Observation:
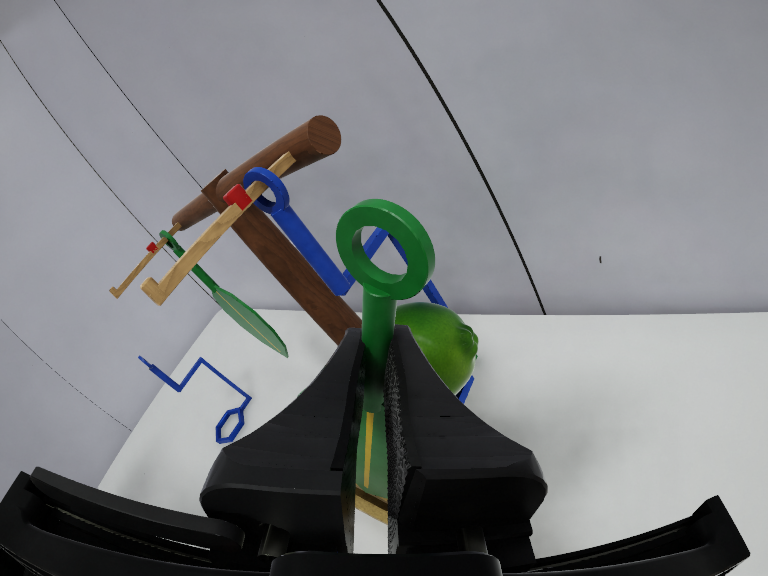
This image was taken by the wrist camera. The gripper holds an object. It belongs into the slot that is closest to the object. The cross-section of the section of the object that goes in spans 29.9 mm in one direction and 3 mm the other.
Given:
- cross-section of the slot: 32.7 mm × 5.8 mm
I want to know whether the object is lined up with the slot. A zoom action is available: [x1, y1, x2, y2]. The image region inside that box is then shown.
[310, 410, 430, 530]
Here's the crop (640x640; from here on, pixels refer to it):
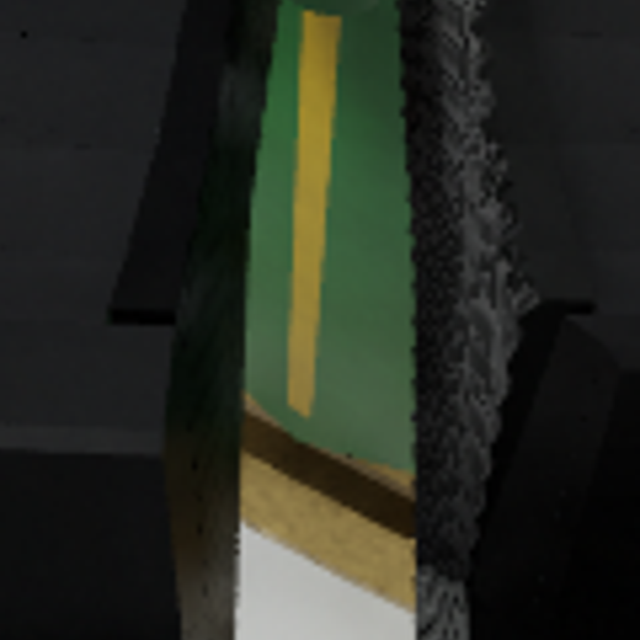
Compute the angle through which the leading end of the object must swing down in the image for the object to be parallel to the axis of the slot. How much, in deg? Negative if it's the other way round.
-12
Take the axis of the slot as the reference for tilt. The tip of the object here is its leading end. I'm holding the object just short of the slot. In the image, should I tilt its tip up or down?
Up
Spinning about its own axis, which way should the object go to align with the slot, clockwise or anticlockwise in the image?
It should go anticlockwise.
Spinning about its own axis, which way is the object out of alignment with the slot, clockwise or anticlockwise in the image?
It's out clockwise.
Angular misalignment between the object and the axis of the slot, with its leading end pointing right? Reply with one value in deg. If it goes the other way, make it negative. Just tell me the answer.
-1
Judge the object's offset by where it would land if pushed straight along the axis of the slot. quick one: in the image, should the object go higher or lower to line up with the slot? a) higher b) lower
b
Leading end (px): (304, 431)
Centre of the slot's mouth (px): (302, 457)
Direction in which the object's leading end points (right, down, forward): [-0.06, 0.74, 0.67]
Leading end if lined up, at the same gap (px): (302, 452)
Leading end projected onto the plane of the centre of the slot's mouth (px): (304, 437)
